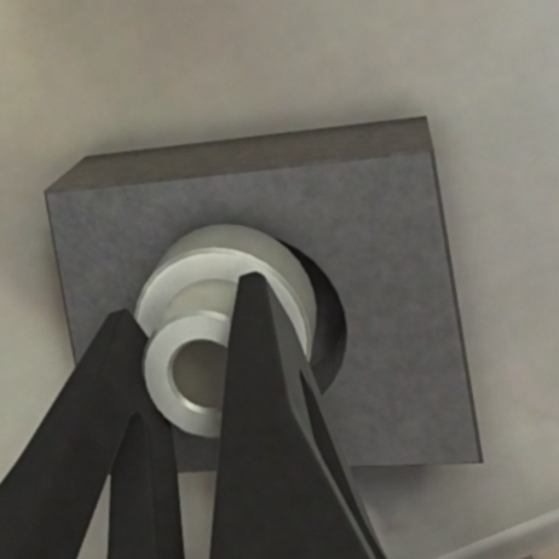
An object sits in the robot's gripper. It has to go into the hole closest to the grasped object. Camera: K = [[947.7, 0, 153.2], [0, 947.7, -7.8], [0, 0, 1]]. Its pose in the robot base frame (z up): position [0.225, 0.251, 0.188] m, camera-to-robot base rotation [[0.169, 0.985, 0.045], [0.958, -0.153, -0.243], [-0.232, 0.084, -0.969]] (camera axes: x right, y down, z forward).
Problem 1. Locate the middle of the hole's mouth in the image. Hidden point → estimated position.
(249, 326)
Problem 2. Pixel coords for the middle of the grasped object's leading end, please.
(231, 306)
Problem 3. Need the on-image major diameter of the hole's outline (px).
199
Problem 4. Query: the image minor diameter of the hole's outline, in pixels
178
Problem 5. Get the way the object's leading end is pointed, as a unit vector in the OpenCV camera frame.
[0.23, -0.08, 0.97]
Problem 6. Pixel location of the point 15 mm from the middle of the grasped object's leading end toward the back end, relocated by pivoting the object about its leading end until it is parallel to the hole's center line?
(217, 343)
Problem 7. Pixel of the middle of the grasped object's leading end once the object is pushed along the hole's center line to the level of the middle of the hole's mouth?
(233, 301)
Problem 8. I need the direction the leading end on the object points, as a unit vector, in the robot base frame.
[0.00, 0.00, -1.00]
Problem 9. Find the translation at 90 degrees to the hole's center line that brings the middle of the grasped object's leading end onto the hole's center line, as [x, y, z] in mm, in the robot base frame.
[4.7, 2.1, 0.0]
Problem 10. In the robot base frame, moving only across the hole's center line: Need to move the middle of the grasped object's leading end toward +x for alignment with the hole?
Yes
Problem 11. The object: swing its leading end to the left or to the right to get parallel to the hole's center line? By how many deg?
0 degrees
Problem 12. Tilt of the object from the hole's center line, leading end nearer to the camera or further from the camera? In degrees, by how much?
0 degrees
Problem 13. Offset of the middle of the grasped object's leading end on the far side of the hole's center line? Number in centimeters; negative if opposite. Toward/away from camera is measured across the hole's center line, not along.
-0.3
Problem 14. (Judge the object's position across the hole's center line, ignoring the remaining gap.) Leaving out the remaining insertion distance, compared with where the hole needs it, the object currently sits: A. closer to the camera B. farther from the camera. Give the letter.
A
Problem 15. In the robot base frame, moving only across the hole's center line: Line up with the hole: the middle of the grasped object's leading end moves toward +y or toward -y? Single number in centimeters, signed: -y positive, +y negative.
-0.2
